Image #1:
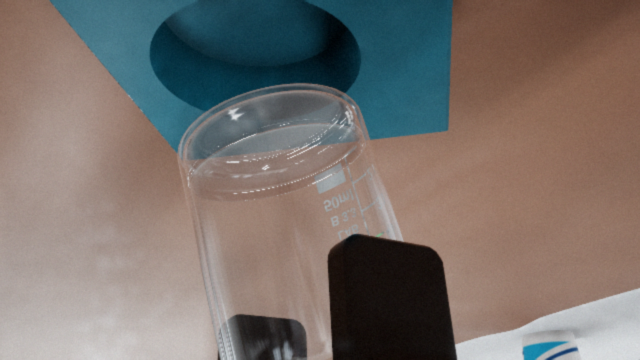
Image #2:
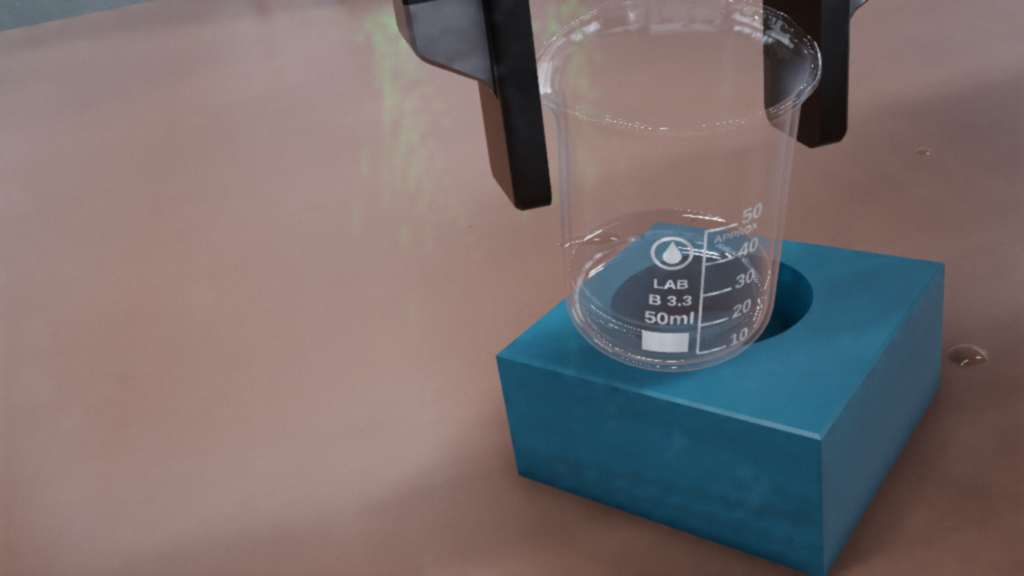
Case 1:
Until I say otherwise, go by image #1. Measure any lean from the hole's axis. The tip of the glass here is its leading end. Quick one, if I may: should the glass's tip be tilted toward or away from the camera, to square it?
Away
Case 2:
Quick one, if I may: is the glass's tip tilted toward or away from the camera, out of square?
Toward
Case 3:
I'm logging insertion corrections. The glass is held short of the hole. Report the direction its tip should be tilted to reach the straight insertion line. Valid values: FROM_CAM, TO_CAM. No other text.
FROM_CAM
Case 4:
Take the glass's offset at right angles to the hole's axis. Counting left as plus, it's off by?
-2.4 mm
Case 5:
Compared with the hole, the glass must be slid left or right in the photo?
Left
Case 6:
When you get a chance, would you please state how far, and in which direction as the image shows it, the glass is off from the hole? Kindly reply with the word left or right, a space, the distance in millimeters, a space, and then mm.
right 2.4 mm
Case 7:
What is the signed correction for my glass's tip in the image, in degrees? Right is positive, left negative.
14°
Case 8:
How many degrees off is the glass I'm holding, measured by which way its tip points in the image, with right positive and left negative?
-14°
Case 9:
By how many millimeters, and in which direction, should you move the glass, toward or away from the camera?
15.3 mm toward the camera
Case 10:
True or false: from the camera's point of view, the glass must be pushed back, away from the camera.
False
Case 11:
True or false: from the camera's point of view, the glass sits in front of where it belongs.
False
